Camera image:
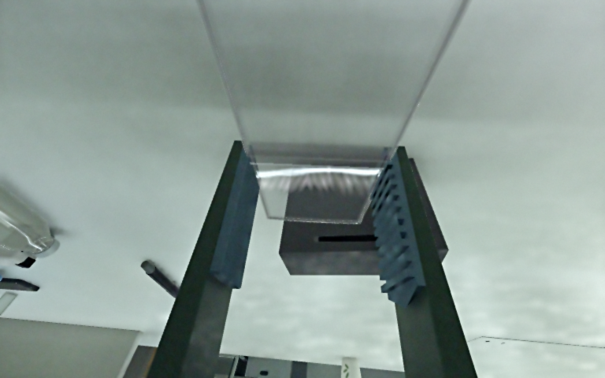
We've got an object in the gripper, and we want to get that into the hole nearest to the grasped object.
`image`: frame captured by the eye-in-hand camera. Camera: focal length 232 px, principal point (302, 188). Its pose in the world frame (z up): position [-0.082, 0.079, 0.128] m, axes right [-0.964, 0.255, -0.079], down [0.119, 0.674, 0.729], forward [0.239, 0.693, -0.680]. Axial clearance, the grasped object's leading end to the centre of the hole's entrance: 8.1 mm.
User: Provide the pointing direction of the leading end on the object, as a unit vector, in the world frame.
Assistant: [0.26, 0.94, -0.21]
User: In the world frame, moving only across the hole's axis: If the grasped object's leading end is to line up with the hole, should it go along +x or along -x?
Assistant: -x
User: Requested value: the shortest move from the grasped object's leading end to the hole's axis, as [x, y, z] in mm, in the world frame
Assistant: [-28.2, 2.0, 6.8]
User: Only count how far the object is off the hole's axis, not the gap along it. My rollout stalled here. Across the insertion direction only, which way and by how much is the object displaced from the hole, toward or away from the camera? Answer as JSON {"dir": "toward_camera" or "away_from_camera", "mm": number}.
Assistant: {"dir": "away_from_camera", "mm": 9.0}
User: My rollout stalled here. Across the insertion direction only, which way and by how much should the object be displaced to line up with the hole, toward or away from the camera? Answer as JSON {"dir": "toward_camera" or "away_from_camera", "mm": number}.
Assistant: {"dir": "toward_camera", "mm": 9.0}
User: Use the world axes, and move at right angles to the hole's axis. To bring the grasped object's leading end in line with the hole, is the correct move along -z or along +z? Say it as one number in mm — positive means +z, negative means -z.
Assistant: 6.8
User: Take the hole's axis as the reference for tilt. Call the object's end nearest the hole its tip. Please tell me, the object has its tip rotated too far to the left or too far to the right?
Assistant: Too far to the left.
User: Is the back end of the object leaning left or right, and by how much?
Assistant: Right, 10°
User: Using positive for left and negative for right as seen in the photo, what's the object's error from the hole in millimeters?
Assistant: +27.6 mm
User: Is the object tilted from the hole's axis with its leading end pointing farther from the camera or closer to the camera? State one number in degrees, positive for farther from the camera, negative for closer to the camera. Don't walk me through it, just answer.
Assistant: 13
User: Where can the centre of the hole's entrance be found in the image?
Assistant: (367, 238)
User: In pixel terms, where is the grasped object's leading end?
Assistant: (313, 221)
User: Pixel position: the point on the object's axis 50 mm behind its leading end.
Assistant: (317, 166)
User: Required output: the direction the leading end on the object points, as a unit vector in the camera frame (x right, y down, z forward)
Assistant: [0.01, 0.52, 0.86]
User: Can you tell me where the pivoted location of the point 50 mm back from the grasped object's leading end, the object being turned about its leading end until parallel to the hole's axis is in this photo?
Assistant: (293, 147)
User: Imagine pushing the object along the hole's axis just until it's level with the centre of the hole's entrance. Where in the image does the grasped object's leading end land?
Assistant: (315, 229)
